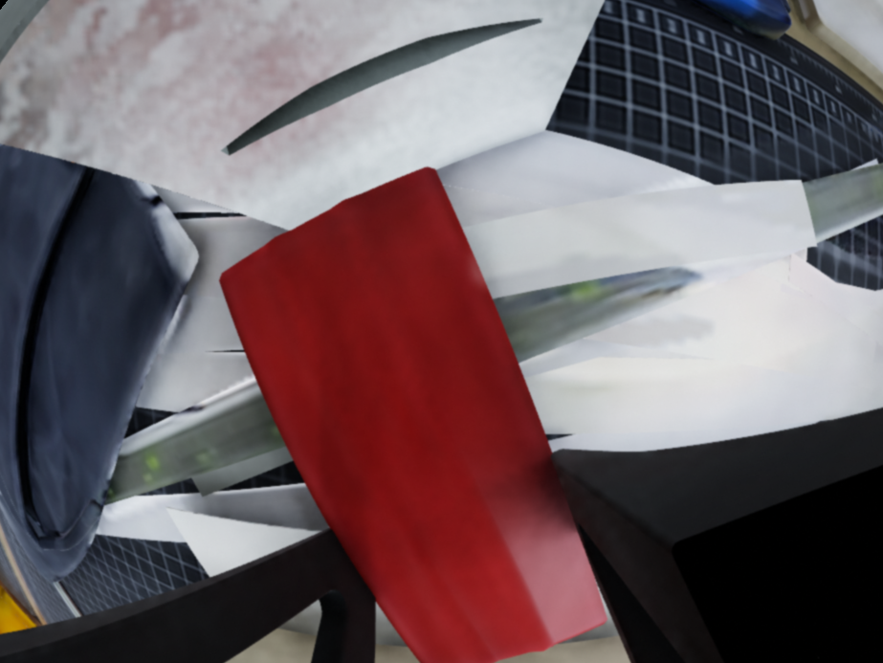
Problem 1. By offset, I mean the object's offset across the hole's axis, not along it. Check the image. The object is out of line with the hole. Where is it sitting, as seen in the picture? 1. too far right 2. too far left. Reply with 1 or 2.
2

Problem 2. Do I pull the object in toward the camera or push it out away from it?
Pull it in toward the camera, 23.3 mm.

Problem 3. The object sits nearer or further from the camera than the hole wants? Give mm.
Further, 23.3 mm.

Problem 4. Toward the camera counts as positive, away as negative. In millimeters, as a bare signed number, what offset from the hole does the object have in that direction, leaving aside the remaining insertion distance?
-23.3
